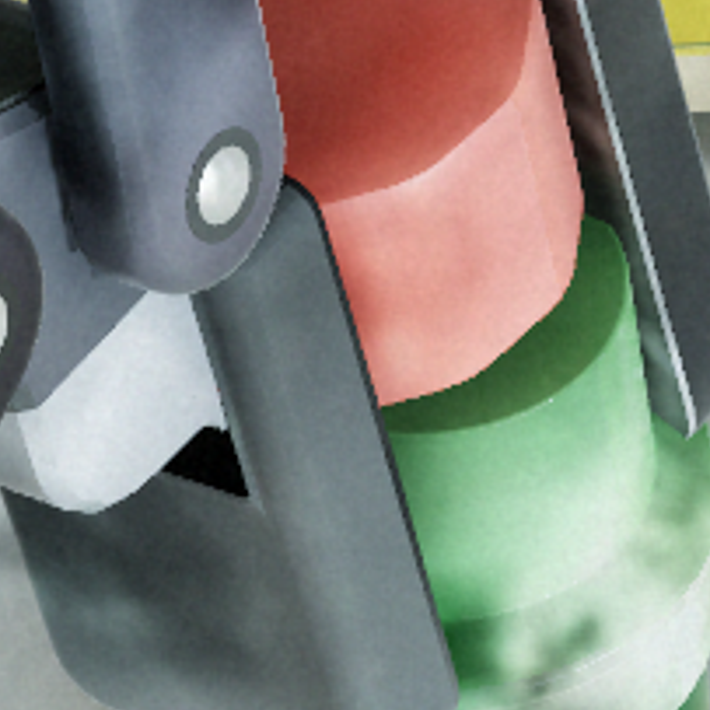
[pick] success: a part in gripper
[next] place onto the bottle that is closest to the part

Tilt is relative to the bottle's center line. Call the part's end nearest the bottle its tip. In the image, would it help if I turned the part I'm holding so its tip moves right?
No
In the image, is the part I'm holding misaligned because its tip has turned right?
Yes
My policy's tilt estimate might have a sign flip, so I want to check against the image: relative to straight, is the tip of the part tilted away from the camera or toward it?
The tip is tilted toward the camera.
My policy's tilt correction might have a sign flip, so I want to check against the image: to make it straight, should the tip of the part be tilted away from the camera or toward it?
The tip should be tilted away from the camera.
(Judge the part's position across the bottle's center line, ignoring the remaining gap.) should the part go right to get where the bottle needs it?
yes
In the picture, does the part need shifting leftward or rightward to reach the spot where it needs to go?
It needs shifting rightward.
